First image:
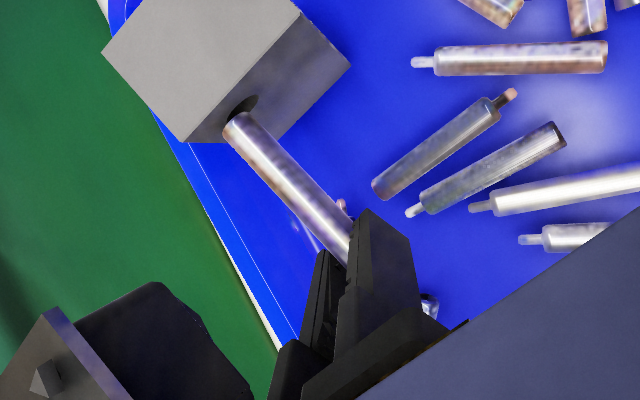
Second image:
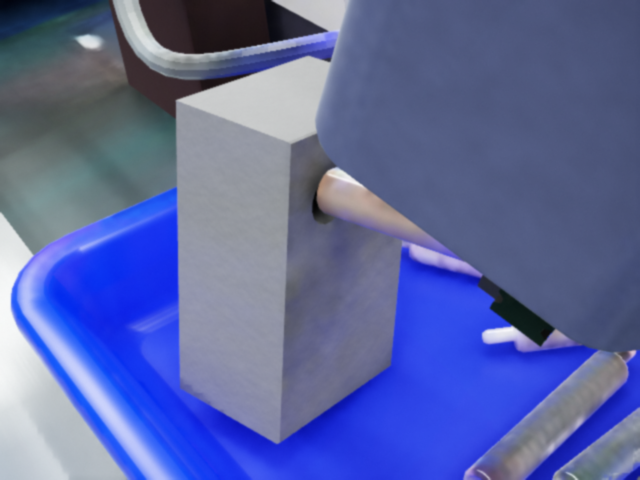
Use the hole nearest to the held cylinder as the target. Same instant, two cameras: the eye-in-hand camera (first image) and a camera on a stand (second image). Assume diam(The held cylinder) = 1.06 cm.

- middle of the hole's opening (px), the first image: (242, 109)
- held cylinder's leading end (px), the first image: (235, 123)
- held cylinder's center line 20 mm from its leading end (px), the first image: (280, 171)
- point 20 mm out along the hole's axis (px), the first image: (286, 157)
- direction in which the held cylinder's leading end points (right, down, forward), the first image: [-0.68, -0.72, 0.11]
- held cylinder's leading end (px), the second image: (330, 189)
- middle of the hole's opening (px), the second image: (329, 198)
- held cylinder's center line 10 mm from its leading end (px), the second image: (366, 201)
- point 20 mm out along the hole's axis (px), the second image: (400, 226)
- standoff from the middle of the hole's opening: 3 mm
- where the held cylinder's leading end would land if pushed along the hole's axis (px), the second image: (320, 186)
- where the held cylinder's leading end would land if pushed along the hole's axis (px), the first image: (229, 117)

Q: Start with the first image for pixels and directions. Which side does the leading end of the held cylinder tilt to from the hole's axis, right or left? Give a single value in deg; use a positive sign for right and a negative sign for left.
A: -1

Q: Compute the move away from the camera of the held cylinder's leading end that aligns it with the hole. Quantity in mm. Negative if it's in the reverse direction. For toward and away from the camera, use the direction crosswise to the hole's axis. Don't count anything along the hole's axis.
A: +3

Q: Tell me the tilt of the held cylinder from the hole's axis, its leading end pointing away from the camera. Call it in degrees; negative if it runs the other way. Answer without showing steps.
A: +2

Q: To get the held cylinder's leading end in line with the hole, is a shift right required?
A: yes

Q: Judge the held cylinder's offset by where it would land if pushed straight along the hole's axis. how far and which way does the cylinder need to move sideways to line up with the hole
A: 5 mm right

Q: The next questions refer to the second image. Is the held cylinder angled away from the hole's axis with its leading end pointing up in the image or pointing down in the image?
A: down

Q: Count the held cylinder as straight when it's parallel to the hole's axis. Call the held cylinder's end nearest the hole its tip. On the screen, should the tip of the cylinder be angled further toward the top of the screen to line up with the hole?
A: Yes
